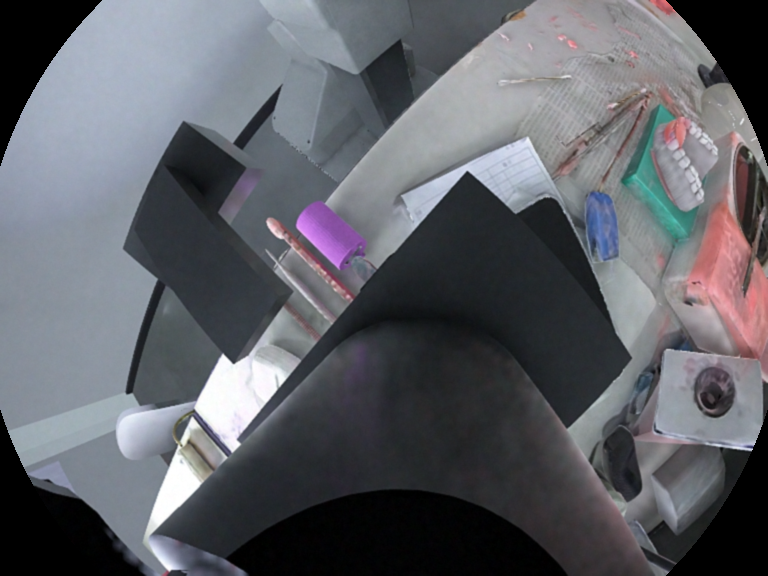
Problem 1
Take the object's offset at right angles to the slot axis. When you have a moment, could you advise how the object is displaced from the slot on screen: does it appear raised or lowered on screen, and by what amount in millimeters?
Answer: Lowered, 2 mm
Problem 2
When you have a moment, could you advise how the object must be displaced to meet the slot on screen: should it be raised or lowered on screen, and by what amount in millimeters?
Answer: Raised, 2 mm
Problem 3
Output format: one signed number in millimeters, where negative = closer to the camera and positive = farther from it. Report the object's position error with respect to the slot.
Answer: -5
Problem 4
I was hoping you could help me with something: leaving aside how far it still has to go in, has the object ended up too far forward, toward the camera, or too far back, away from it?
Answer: forward
